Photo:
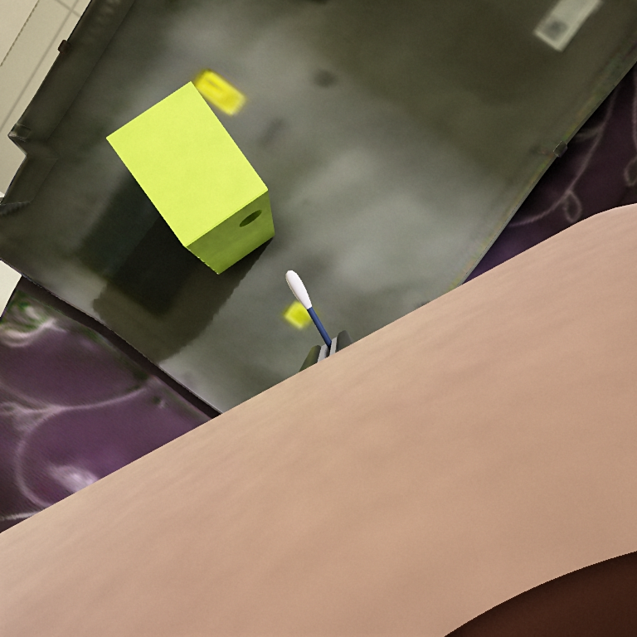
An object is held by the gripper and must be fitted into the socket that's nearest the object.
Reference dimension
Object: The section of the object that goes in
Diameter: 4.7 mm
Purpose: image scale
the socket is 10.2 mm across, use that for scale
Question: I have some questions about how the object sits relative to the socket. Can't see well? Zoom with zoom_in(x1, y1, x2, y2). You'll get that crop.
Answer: zoom_in(190, 200, 360, 370)
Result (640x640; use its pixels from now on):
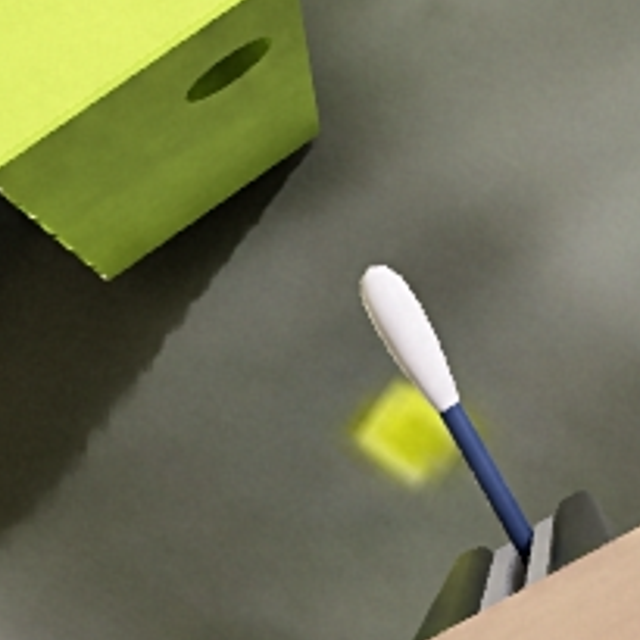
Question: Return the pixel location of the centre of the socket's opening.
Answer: (229, 69)
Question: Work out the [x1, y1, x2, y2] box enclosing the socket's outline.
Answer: [185, 36, 273, 101]
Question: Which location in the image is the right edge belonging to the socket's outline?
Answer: (273, 38)
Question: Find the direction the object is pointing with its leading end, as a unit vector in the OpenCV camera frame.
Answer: [-0.49, -0.87, -0.11]
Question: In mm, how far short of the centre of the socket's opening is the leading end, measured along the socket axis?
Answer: 23.3 mm
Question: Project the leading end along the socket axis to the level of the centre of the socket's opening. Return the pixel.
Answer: (224, 65)
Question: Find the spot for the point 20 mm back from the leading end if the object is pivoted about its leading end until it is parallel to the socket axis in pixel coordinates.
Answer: (494, 441)
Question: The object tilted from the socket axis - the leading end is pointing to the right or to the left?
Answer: Right
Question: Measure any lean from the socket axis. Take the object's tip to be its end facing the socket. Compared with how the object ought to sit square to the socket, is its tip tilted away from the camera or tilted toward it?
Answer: Toward it
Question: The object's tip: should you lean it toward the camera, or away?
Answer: away
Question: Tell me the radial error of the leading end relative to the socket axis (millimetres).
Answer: 2.5 mm
